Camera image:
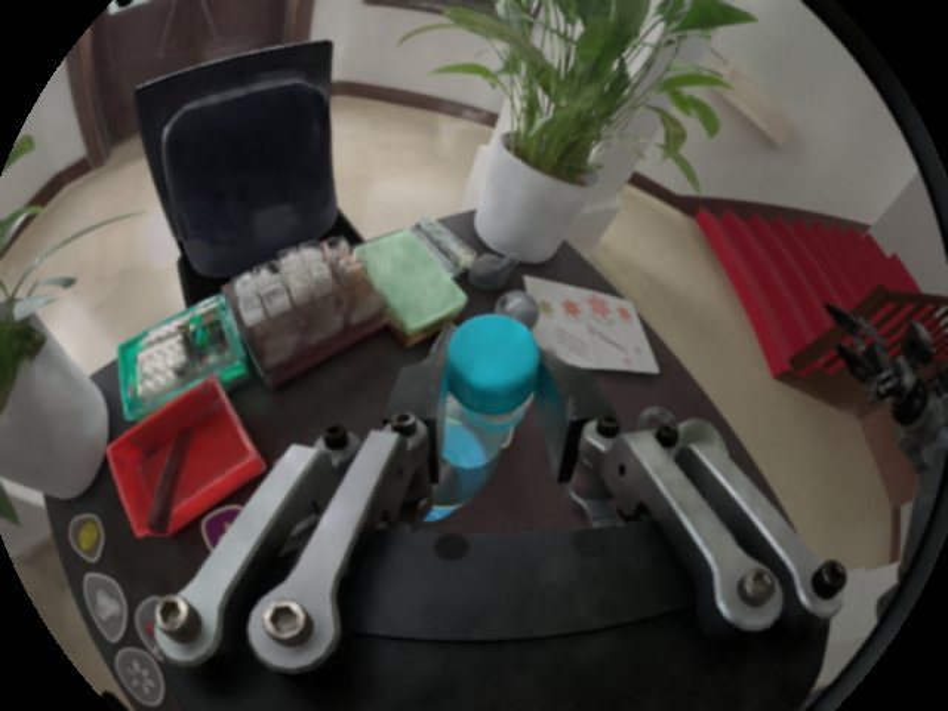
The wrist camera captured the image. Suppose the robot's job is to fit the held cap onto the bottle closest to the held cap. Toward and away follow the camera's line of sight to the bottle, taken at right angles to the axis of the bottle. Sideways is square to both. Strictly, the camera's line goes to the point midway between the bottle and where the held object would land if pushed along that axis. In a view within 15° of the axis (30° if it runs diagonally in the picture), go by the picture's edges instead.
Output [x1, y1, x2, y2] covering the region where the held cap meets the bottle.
[400, 290, 560, 450]
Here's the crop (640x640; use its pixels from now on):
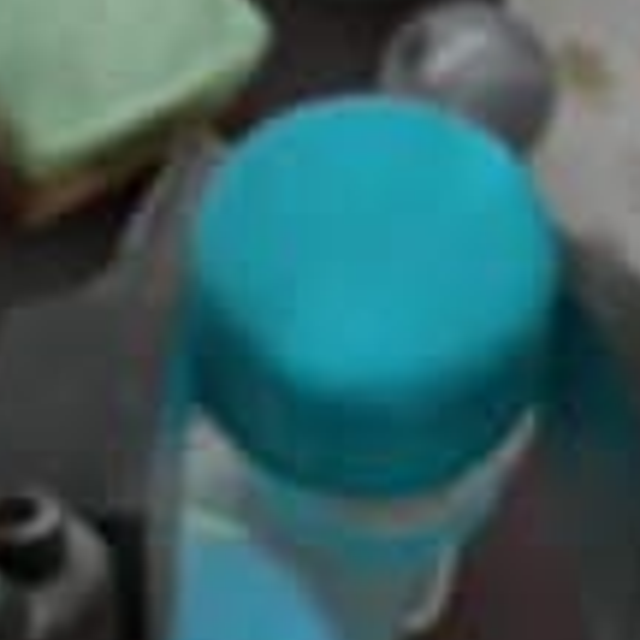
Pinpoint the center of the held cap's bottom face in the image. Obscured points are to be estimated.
(364, 337)
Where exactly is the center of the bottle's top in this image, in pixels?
(427, 367)
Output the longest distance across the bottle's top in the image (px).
247
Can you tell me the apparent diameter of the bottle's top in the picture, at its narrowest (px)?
204
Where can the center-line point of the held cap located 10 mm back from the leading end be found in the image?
(372, 280)
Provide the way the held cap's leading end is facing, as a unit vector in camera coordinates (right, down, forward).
[-0.02, 0.52, 0.85]
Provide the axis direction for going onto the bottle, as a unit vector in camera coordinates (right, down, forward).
[-0.27, 0.51, 0.82]
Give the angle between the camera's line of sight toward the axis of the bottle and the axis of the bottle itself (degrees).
35
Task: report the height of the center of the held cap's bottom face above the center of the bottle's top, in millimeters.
8.3
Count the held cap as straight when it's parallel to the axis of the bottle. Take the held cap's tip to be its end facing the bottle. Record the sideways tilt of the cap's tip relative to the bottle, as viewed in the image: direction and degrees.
Right, 12°
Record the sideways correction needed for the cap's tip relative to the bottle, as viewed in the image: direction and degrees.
Left, 12°
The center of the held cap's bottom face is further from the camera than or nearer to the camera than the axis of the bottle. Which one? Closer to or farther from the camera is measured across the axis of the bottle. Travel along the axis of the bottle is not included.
Nearer
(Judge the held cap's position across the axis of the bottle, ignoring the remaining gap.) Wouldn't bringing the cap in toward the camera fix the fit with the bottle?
No
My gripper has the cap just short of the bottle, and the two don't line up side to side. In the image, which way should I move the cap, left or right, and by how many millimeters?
Right, 6.4 mm
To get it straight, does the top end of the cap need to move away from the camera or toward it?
Away
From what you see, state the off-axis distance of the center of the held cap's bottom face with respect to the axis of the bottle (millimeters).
9.6
